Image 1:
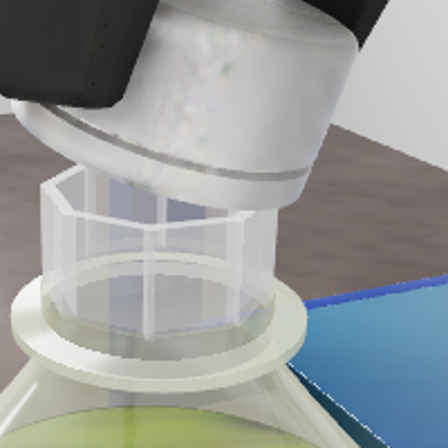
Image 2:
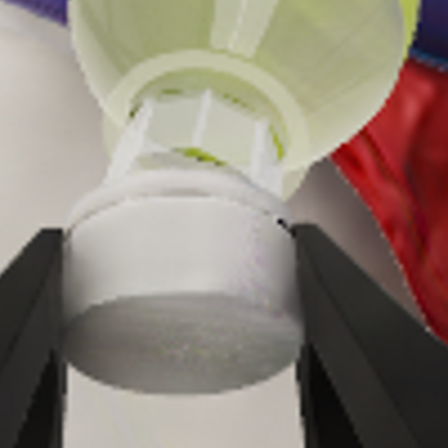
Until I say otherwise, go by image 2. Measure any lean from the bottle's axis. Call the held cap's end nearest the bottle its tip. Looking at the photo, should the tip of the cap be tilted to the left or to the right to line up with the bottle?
To the right.

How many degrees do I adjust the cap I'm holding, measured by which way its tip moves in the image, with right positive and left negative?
12°

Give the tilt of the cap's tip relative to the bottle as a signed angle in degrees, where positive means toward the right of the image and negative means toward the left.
-12°

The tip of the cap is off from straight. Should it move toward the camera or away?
away

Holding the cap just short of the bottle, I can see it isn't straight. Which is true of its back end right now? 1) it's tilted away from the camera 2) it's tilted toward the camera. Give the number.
1
